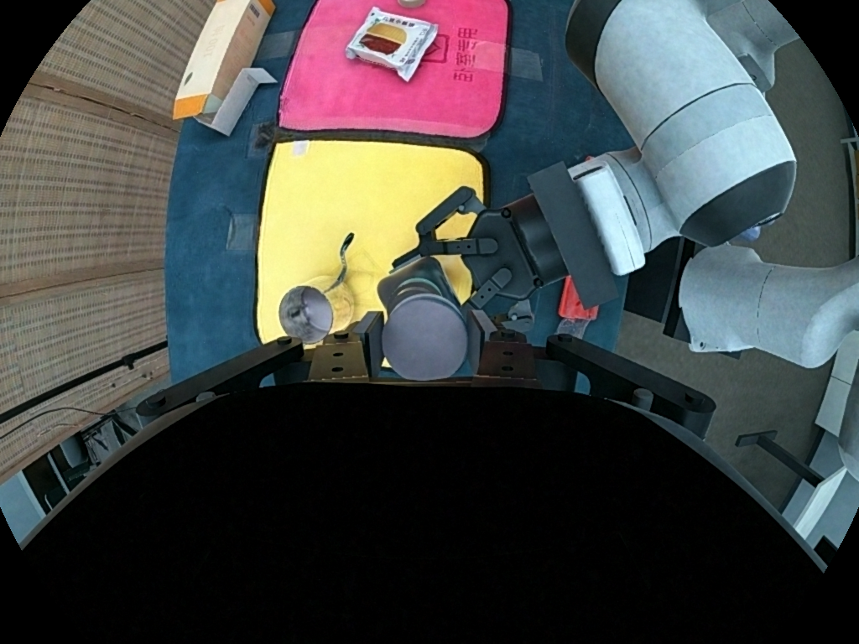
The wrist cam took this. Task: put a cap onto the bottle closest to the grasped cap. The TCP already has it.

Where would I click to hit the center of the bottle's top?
(414, 317)
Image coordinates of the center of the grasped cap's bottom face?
(425, 332)
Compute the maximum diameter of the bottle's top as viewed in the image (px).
55 px
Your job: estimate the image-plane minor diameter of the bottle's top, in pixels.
53 px
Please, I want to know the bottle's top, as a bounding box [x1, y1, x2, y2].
[387, 289, 441, 343]
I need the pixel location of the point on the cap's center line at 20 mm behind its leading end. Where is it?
(425, 342)
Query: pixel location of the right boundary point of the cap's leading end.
(465, 332)
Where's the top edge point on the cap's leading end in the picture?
(425, 293)
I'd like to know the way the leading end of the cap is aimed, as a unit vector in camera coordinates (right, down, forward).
[0.00, -0.18, 0.98]
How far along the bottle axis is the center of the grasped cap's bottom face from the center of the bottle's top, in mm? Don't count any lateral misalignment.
Unclear from nearly end-on: probably 15 to 35 mm. A side view would help.
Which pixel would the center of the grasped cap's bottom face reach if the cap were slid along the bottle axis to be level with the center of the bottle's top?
(426, 321)
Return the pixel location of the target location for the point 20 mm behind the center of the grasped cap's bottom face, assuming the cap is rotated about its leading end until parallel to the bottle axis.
(424, 343)
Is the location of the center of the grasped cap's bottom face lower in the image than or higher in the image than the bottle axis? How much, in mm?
lower, 2.5 mm
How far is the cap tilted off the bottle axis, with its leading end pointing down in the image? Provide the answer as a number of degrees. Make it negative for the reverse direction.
2
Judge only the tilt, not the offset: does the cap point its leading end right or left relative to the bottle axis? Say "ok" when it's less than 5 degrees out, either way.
ok
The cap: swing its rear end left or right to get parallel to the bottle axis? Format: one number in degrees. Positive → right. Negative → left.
-1
